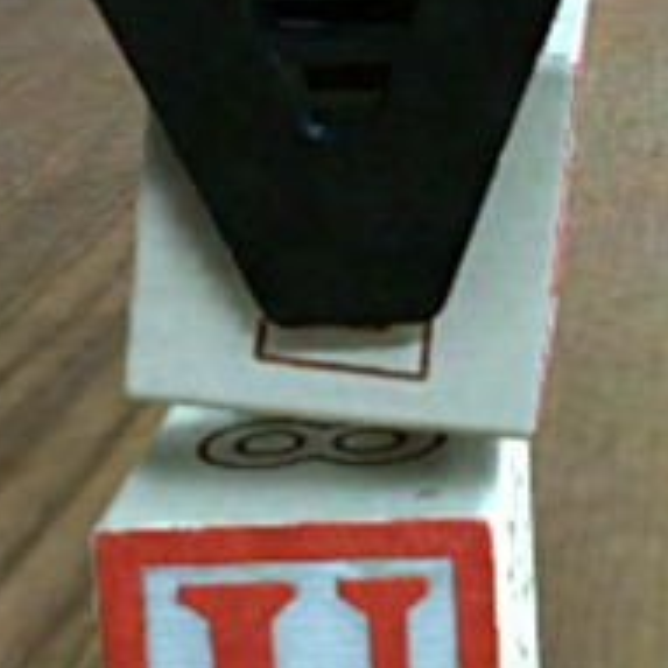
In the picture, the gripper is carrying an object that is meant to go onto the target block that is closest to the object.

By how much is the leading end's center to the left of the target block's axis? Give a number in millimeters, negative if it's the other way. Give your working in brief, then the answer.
Leading end at x=352, y=362, target block at x=321, y=449
Gap along the axis ≈ 7.2 mm
Pushed straight on, it lands at x=357, y=449
Its miss has a component of 36.3 px to the right
Scale that way ≈ 12.87 px/mm
Offset = 36.3 / 12.87 = 2.8 mm
Answer: -2.8

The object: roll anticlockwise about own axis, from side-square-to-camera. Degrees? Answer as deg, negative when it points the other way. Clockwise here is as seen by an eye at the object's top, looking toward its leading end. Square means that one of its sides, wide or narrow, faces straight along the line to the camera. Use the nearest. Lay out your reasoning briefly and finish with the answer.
Across its leading end, its midline runs from x=158, y=341 to x=544, y=382
Square to the camera, that would run from x=156, y=347 to x=544, y=377
So it's rolled about 5° clockwise
Answer: -5

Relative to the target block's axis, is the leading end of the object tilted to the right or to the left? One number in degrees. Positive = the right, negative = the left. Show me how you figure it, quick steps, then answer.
Leading end at x=352, y=362
20 mm back along its center line: x=376, y=115
If it were straight, that would be at x=337, y=113
The difference has a component of 38.9 px to the right
At about 13.2 px/mm, that's 38.9 / 13.2 = 2.9 mm
Its top leans asin(2.9 / 20) = 8° that way, so its leading end points to the left
Answer: -8

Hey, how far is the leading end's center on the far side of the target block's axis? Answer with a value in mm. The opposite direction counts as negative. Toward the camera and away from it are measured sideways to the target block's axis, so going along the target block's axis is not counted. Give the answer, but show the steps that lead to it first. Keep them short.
Leading end at x=352, y=362, target block at x=321, y=449
Gap along the axis ≈ 7.2 mm
Pushed straight on, it lands at x=357, y=449
Its miss has a component of 2.8 px nearer to the camera
Scale that way ≈ 4.29 px/mm
Offset = 2.8 / 4.29 = 0.7 mm
Answer: -0.7

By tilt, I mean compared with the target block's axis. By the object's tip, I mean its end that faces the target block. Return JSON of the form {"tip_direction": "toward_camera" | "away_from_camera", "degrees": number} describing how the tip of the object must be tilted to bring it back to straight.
{"tip_direction": "toward_camera", "degrees": 2}

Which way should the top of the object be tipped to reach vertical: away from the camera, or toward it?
away

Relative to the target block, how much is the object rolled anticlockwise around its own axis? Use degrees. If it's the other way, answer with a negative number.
1

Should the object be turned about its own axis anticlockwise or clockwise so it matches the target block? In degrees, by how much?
clockwise, 1 degree

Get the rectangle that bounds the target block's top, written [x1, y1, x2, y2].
[86, 381, 524, 527]

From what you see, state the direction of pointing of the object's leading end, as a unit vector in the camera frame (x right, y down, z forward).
[-0.13, 0.97, 0.21]

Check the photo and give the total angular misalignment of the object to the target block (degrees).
9 degrees
